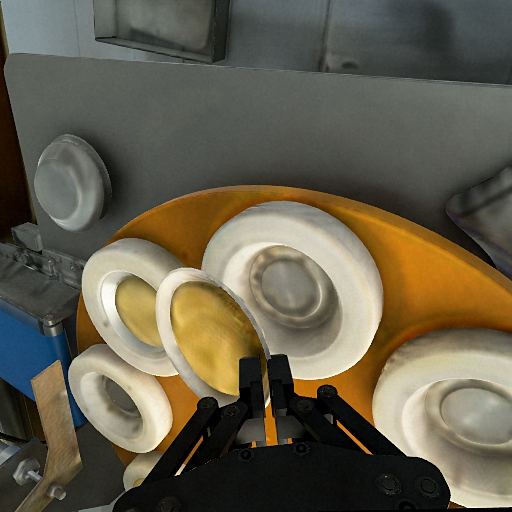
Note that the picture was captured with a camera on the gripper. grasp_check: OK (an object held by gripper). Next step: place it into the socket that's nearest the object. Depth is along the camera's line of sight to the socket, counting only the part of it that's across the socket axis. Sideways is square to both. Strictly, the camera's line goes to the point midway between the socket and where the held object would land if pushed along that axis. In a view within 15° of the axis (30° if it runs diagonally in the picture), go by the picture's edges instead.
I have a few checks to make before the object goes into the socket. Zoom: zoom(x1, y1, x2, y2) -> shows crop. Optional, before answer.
zoom(130, 140, 400, 410)
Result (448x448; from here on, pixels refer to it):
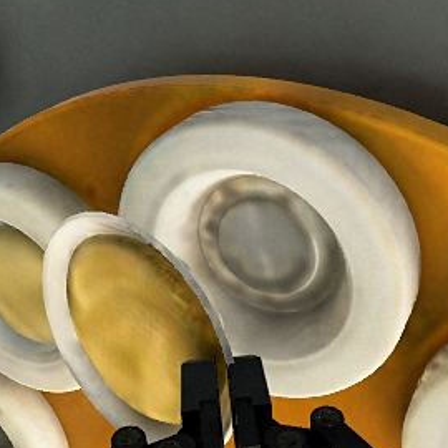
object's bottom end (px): (164, 316)
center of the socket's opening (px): (248, 270)
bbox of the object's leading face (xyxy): [106, 237, 231, 392]
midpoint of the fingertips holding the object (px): (220, 362)
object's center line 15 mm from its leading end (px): (127, 341)
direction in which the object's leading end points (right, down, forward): [0.64, -0.33, 0.70]
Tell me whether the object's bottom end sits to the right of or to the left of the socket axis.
left
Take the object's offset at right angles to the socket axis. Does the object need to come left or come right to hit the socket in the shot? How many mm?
Right, 9 mm
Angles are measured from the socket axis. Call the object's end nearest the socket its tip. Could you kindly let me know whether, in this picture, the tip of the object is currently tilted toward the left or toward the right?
The tip is tilted toward the right.
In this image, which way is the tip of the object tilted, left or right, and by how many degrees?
Right, 10 degrees
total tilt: 11 deg
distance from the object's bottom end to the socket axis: 9 mm
